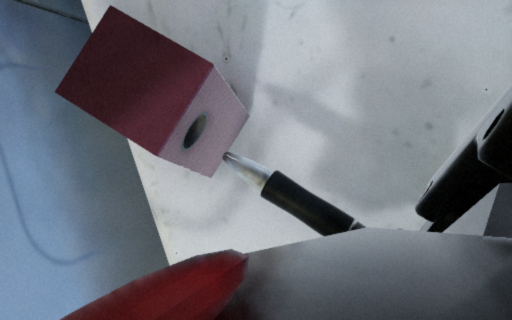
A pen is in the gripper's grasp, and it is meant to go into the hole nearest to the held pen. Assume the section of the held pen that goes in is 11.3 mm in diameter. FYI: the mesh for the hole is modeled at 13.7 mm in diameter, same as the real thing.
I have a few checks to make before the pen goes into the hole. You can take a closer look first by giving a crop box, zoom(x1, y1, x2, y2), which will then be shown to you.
zoom(180, 70, 340, 230)
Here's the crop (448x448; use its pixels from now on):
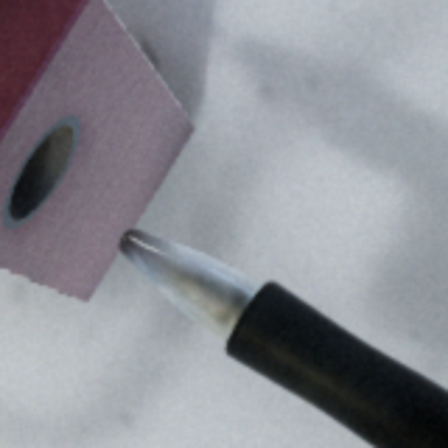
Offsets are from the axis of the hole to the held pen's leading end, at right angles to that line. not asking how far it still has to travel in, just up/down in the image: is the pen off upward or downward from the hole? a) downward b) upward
a
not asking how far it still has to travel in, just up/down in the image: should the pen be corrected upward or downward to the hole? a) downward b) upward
b
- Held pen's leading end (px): [123, 237]
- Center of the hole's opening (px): [42, 172]
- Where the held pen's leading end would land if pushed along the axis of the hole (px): [52, 193]
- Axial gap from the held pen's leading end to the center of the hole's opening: 11.3 mm
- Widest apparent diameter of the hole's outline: 109 px
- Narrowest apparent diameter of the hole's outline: 35 px
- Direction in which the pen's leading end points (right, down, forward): [-0.84, -0.52, 0.18]
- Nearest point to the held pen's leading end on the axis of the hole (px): [116, 218]
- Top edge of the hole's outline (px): [70, 126]
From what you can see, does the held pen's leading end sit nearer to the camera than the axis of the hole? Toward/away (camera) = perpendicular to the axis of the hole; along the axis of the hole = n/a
No
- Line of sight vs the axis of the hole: 71°
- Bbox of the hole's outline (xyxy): [9, 125, 73, 220]
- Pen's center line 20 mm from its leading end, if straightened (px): [254, 317]
